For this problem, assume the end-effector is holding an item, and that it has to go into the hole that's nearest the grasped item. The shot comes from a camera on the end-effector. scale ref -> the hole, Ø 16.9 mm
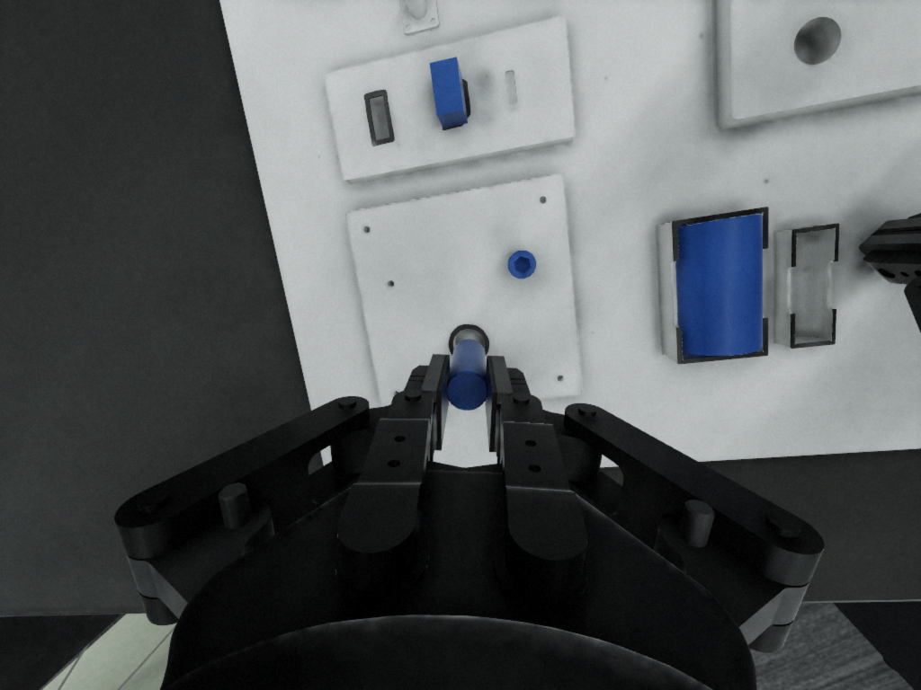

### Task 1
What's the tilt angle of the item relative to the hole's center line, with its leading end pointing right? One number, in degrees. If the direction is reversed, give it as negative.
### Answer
-6
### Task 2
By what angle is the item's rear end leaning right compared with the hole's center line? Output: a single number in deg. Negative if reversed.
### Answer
6
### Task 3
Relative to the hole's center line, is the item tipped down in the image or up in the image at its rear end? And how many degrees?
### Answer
down, 3 degrees
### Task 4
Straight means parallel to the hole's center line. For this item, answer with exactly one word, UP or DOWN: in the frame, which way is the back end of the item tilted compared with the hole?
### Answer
DOWN
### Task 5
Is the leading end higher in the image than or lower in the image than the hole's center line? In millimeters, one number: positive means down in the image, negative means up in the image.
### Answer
2.4
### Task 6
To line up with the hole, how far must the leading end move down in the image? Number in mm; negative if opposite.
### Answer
-2.4
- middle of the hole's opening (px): [468, 344]
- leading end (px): [469, 354]
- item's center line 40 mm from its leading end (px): [467, 381]
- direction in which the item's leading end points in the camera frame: [0.04, -0.25, 0.97]
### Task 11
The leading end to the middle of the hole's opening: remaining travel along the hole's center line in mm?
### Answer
Can't tell exactly from nearly end-on: about 6 to 28 mm. A look from the side would settle it.
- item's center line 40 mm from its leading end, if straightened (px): [457, 376]
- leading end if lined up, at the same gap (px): [466, 349]
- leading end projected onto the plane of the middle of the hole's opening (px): [471, 349]
